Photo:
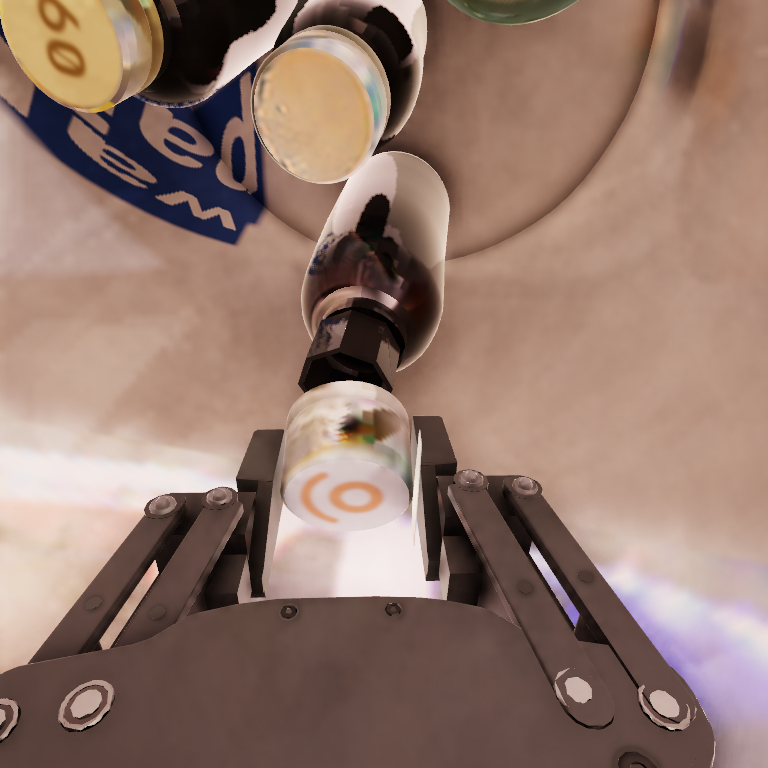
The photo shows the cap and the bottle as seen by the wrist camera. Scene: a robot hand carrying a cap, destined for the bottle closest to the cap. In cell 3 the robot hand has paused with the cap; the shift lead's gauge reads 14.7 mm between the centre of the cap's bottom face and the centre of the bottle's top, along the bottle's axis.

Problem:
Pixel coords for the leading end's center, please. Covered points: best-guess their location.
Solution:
[348, 427]
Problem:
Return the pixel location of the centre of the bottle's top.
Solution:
[344, 386]
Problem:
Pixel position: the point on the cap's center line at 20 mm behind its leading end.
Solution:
[347, 493]
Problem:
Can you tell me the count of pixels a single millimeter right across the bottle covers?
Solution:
3.7
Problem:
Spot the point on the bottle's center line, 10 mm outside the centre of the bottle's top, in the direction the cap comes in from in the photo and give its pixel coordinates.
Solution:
[336, 411]
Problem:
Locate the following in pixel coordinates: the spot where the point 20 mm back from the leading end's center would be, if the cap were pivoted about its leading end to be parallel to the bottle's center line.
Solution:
[332, 492]
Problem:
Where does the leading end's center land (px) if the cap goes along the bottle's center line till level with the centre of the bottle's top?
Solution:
[359, 388]
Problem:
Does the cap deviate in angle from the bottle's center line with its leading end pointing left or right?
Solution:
Left
